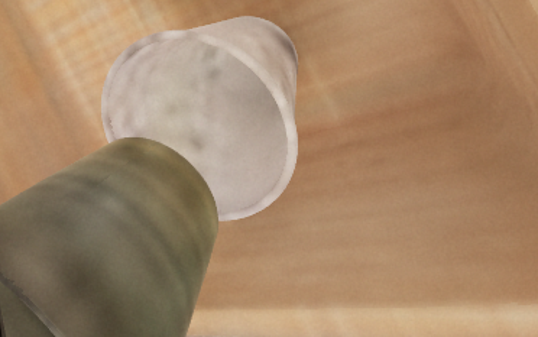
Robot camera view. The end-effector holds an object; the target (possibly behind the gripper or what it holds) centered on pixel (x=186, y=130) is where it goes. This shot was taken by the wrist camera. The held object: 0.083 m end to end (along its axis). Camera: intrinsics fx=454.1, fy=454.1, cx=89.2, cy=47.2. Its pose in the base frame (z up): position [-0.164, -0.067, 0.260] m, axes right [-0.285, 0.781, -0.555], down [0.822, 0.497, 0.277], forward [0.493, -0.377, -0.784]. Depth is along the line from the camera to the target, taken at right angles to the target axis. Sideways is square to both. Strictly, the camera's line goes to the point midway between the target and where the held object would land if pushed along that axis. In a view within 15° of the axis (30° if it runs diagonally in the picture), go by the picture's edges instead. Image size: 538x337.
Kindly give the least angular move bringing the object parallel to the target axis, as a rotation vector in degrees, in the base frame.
[0, -4, 0]
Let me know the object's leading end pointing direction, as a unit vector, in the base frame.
[-0.07, 0.01, -1.00]
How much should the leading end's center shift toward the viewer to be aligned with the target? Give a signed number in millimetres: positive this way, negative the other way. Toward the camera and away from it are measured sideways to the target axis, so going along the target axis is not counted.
14.3
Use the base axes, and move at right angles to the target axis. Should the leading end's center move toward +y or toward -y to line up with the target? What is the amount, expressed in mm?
-y, 5.0 mm
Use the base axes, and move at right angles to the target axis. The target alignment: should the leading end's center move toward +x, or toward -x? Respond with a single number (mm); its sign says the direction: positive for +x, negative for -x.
-15.3
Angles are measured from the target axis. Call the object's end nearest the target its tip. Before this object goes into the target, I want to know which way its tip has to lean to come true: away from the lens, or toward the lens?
Away from the lens
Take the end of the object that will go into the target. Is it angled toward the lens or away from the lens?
Toward the lens
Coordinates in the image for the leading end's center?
(154, 195)
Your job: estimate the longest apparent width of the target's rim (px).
198 px
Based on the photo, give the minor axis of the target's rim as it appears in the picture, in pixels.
158 px
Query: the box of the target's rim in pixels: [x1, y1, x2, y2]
[105, 39, 286, 215]
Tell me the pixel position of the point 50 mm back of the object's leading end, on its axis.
(79, 286)
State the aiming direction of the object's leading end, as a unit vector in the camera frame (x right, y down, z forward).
[0.58, -0.33, 0.75]
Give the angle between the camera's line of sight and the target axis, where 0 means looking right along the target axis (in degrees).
35°
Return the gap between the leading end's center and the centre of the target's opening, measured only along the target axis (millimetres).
27.3 mm
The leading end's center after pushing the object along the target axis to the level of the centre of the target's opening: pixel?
(182, 162)
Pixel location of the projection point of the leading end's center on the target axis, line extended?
(158, 160)
